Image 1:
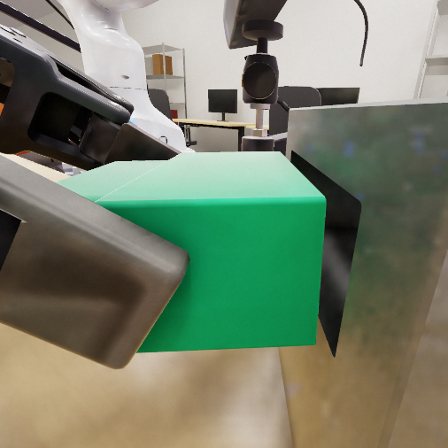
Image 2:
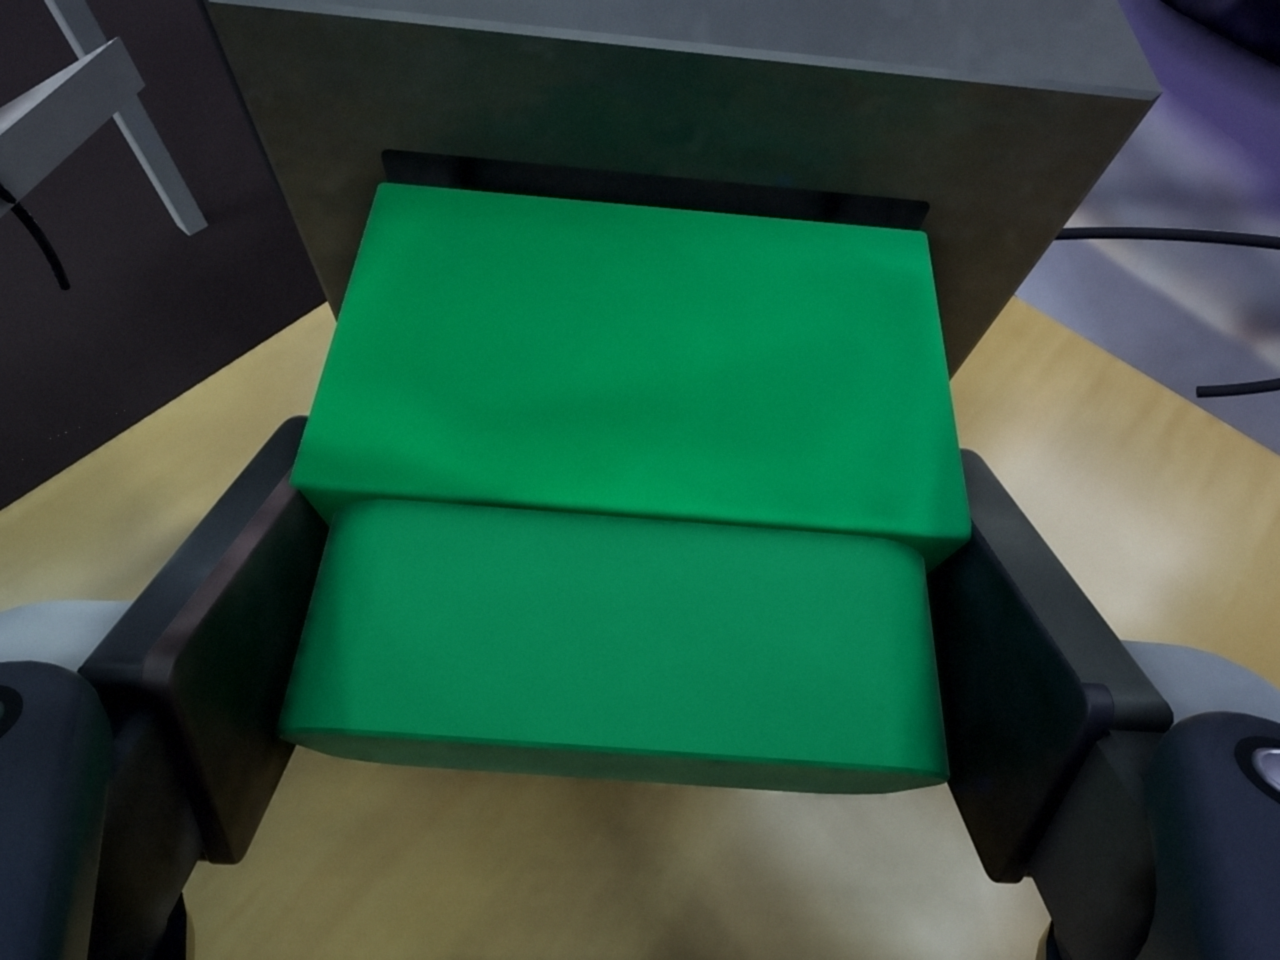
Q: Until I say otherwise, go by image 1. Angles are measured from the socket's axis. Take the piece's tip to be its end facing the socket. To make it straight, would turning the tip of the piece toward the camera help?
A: No
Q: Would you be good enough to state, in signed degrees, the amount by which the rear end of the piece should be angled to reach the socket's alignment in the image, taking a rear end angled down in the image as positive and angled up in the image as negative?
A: -3°
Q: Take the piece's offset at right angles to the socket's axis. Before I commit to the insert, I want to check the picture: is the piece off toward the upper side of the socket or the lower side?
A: It's off toward the upper side in the picture.
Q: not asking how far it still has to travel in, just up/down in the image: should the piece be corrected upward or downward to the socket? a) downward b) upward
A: a
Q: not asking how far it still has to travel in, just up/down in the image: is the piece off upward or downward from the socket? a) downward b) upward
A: b
